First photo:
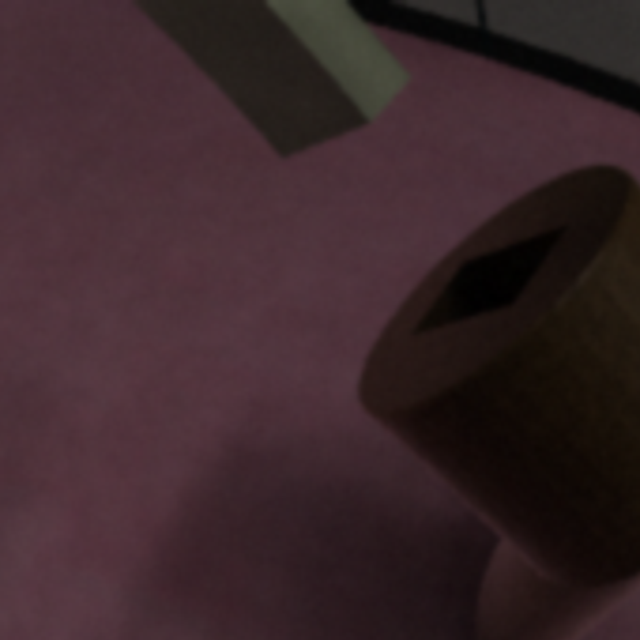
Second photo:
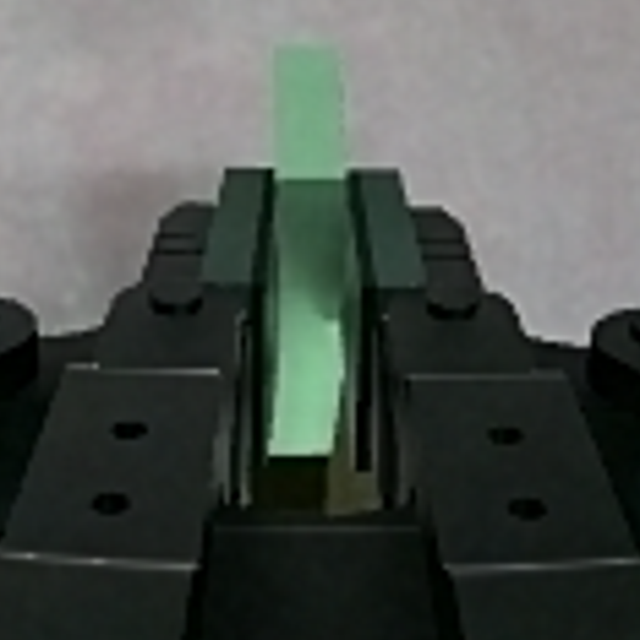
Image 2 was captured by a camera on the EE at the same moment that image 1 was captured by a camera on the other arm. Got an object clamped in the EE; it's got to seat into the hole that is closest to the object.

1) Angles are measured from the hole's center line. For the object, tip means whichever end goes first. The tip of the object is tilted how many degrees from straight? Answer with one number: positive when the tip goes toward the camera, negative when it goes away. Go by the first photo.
-7°
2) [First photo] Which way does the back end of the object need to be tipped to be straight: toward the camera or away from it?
The back end needs to be tipped away from the camera.
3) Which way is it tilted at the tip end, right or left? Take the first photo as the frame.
left
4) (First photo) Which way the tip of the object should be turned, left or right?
It should be turned to the right.
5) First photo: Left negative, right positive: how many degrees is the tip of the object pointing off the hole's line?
-5°
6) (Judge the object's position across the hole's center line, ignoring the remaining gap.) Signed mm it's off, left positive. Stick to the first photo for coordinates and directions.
-2.9 mm
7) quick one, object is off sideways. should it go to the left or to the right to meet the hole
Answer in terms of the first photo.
to the left
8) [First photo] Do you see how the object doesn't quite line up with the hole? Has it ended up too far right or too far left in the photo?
It's ended up too far right.
